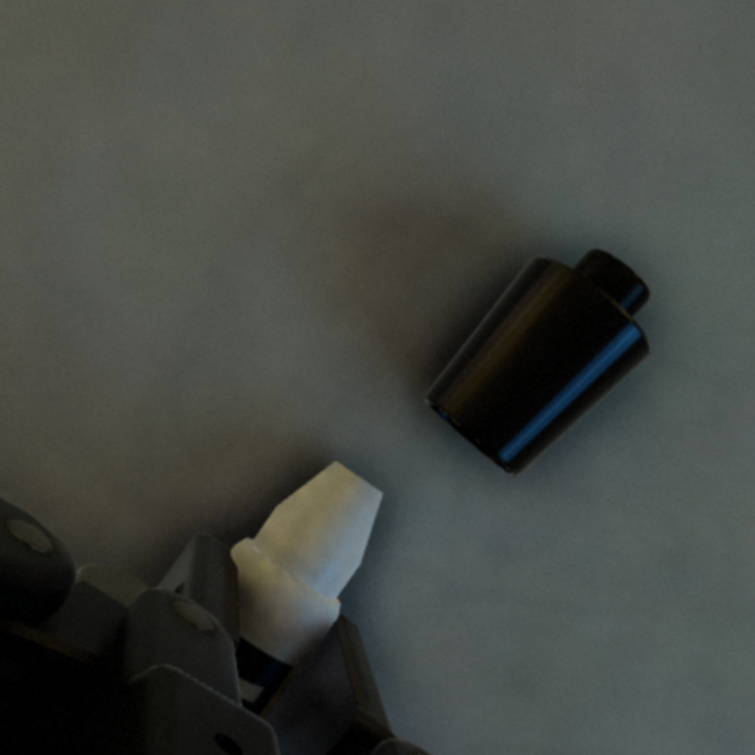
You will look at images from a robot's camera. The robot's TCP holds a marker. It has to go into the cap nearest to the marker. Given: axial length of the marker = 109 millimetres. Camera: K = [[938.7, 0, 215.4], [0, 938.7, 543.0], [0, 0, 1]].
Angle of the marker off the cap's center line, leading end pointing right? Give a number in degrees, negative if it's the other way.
-6.9
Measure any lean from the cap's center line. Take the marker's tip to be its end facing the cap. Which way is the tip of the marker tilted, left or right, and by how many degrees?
Left, 6.9 degrees
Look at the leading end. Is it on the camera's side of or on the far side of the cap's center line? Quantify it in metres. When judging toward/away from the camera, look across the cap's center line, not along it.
Can't tell exactly from this view: somewhere between 0.006 m to the camera's side and 0.008 m to the far side. I'd look again from closer, or from another side.
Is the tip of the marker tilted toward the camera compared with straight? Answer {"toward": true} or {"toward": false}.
{"toward": false}
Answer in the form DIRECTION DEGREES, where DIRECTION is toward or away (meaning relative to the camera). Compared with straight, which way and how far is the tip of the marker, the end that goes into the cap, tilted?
away 2.7
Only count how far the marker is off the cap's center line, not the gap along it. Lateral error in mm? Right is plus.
-8 mm
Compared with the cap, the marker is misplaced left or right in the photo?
Left
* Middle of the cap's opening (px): (469, 437)
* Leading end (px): (359, 476)
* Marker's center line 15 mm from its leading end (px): (298, 563)
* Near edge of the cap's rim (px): (472, 436)
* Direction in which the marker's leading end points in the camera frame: [0.56, -0.82, -0.14]
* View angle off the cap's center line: 87.0 degrees
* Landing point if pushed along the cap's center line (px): (426, 402)
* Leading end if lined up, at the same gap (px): (399, 513)
